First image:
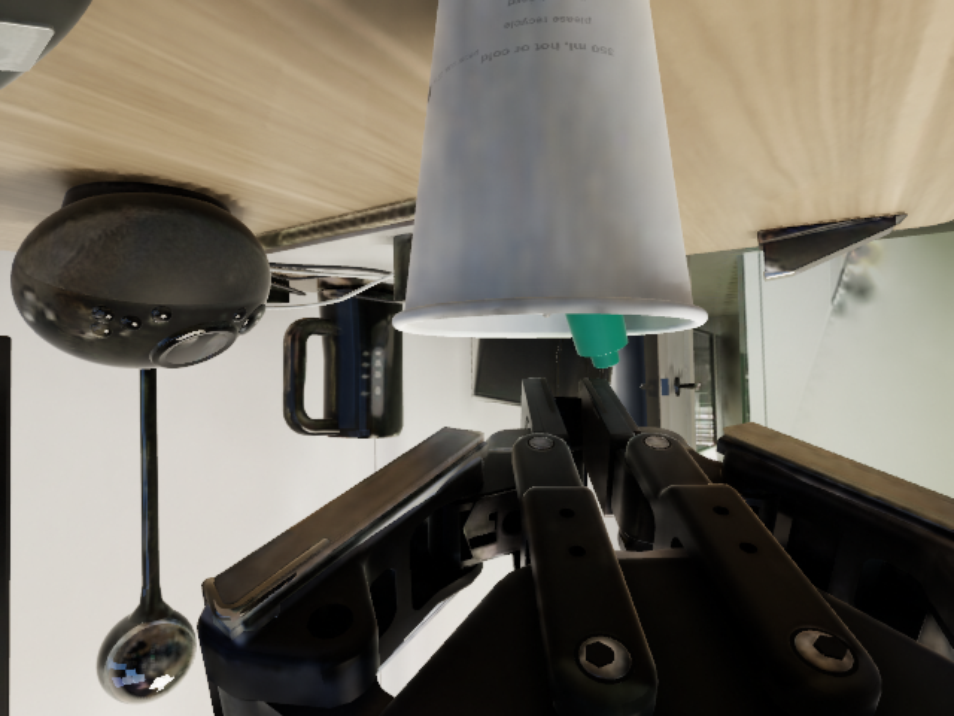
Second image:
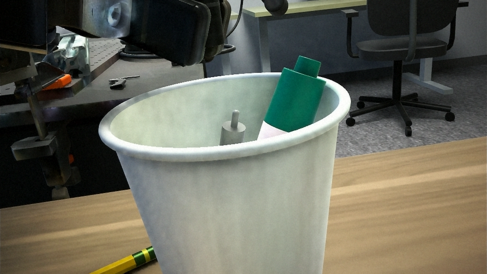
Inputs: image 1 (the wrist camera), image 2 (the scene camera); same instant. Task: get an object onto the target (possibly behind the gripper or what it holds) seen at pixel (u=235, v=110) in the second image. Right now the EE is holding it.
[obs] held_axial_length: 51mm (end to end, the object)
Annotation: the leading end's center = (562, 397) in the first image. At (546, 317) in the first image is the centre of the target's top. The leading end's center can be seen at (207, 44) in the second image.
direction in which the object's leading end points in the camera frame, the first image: [-0.01, -1.00, 0.03]
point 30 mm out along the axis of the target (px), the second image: (226, 26)
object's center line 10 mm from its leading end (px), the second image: (203, 16)
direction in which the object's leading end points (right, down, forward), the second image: [0.11, 0.92, 0.37]
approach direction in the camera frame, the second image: [0.10, 0.93, 0.35]
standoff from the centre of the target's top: 24 mm
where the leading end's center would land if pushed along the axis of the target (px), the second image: (216, 107)
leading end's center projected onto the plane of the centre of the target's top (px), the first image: (559, 313)

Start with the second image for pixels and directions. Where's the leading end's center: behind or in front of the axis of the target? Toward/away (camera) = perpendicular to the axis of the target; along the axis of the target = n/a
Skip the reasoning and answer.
behind

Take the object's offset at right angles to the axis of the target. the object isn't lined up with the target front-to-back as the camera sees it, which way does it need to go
forward, toward the camera

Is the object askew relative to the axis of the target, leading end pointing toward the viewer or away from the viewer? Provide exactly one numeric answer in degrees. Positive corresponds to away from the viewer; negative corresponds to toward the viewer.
1

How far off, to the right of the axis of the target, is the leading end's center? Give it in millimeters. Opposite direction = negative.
-7

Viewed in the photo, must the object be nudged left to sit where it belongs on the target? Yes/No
No

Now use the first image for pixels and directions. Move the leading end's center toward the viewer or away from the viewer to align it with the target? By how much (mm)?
away, 9 mm
